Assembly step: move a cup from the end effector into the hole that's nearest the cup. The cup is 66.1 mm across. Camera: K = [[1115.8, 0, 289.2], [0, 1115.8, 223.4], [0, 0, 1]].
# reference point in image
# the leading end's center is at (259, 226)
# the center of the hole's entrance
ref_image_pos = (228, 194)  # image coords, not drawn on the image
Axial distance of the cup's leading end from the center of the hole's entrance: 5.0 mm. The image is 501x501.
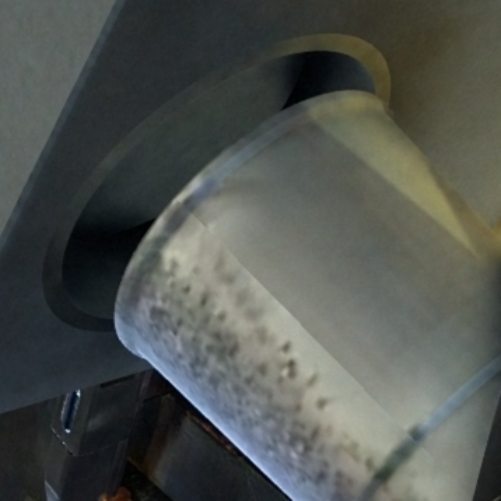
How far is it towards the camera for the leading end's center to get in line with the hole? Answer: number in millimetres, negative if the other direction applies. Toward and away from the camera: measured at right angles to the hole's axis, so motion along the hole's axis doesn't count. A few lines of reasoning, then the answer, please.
Leading end at (259, 226), hole at (228, 194)
Gap along the axis ≈ 5.0 mm
Pushed straight in, it lands at (243, 207)
Its miss has a component of 20.6 px farther from the camera
Scale that way ≈ 2.37 px/mm
Offset = 20.6 / 2.37 = 8.7 mm
So: 8.7
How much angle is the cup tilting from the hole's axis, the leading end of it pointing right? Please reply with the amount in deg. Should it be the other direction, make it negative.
-4
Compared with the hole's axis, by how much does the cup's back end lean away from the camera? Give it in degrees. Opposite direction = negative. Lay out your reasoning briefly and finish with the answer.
Leading end at (259, 226)
50 mm back along its center line: (446, 424)
If it were straight, that would be at (431, 438)
The difference has a component of 0.1 px closer to the camera
At about 1.09 px/mm, that's 0.1 / 1.09 = 0.1 mm
Its back end leans asin(0.1 / 50) = 0° that way
So: 0
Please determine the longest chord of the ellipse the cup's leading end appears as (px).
355
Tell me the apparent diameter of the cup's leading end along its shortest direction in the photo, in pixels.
146
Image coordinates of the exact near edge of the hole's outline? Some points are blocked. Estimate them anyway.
(165, 117)
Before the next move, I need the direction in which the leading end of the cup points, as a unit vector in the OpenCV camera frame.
[-0.64, -0.66, 0.39]
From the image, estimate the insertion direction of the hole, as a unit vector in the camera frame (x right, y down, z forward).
[-0.59, -0.71, 0.39]
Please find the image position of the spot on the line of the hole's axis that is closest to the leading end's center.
(244, 213)
